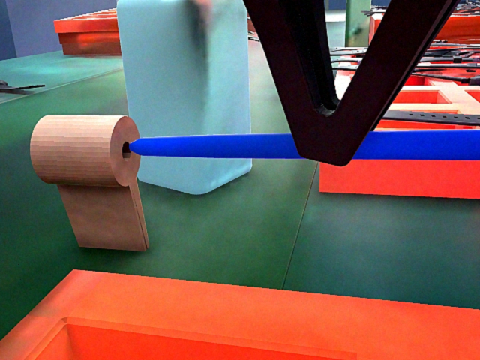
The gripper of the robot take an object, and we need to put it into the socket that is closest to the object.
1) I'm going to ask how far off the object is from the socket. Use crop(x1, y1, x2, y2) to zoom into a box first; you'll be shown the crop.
crop(90, 70, 210, 190)
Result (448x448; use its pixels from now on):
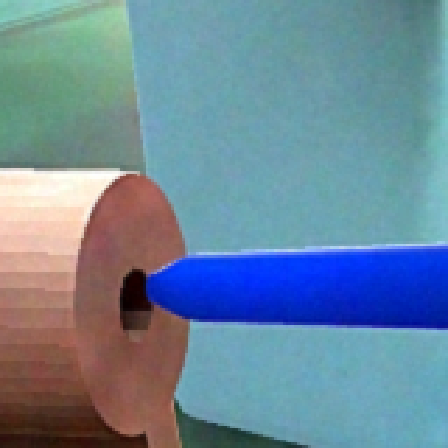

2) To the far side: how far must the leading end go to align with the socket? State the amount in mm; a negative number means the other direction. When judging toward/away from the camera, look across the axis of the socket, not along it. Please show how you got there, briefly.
Leading end at (156, 288), socket at (136, 305)
Gap along the axis ≈ 3.1 mm
Pushed straight in, it lands at (127, 287)
Its miss has a component of 9.5 px to the near side
Scale that way ≈ 4.47 px/mm
Offset = 9.5 / 4.47 = 2.1 mm
Answer: 2.1

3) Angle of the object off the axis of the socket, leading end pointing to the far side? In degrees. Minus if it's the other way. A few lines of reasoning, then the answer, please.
If it were straight, the object would be seen about 65° from end-on
It's seen about 47° from end-on
Its rear end leans 65 - 47 = 18° to the near side, so its leading end points to the far side
Answer: 18
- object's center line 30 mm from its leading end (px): (404, 286)
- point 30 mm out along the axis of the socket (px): (422, 312)
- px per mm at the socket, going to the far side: 4.4
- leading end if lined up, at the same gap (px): (165, 305)
